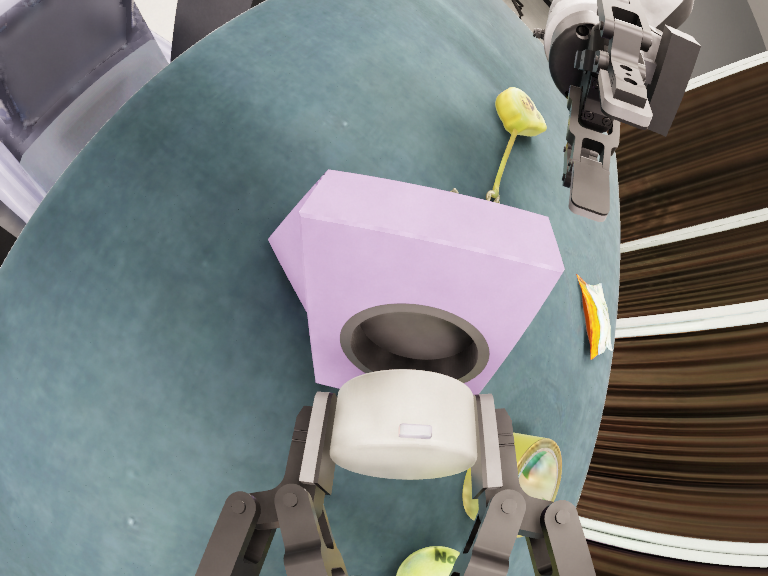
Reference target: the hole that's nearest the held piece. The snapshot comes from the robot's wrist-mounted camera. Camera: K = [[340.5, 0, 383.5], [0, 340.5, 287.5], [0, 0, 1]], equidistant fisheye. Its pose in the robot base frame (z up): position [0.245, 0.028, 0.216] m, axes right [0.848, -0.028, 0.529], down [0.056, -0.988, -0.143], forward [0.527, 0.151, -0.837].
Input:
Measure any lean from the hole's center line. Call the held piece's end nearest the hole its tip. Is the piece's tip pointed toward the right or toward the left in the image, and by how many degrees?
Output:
Toward the left, 6.8°
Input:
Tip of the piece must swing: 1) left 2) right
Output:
2
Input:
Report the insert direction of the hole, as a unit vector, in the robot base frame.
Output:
[0.47, 0.80, -0.37]
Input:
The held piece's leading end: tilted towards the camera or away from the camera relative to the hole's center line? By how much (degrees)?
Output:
Towards, 0.1°
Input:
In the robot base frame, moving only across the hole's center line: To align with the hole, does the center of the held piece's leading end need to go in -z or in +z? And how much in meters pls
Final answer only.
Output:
-z, 0.0029 m
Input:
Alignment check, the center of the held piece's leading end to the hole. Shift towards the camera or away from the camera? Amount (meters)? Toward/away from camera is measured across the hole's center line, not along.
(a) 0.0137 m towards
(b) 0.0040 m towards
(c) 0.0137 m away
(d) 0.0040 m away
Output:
d
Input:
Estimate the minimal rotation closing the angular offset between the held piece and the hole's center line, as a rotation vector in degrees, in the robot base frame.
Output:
[3, -4, -5]
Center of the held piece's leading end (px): [405, 402]
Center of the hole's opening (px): [413, 354]
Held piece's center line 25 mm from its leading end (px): [403, 461]
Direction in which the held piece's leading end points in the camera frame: [0.06, -0.72, 0.69]
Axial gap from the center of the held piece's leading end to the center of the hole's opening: 0.0262 m
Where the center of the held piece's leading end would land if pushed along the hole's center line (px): [414, 349]
